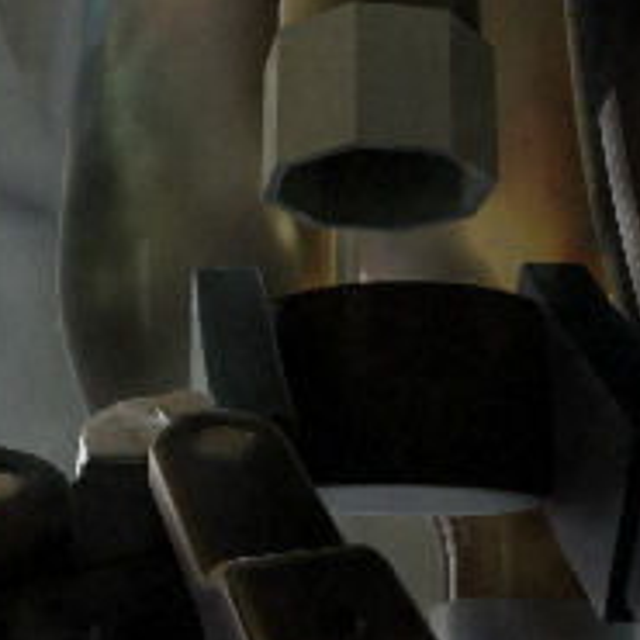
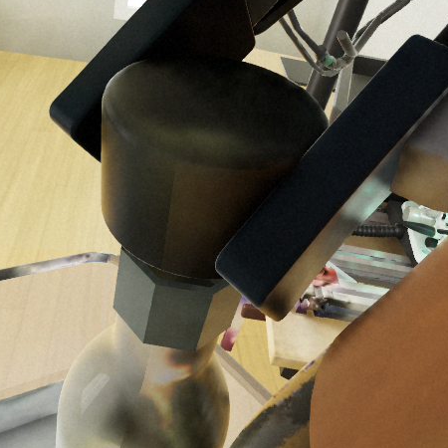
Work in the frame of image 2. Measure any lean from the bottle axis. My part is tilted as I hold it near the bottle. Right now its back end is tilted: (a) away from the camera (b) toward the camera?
b

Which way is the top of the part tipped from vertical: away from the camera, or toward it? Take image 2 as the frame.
toward

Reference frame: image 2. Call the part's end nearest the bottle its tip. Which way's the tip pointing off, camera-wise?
Away from the camera.

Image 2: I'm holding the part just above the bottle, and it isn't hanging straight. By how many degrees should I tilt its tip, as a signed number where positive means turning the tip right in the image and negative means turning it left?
-2°

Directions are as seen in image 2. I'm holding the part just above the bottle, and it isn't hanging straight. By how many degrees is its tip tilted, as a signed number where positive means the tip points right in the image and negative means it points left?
2°

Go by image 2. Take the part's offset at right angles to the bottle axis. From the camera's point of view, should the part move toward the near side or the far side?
Toward the far side.

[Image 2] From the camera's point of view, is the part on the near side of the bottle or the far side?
The near side.

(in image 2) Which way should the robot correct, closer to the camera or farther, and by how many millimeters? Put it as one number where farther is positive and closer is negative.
+5.0 mm
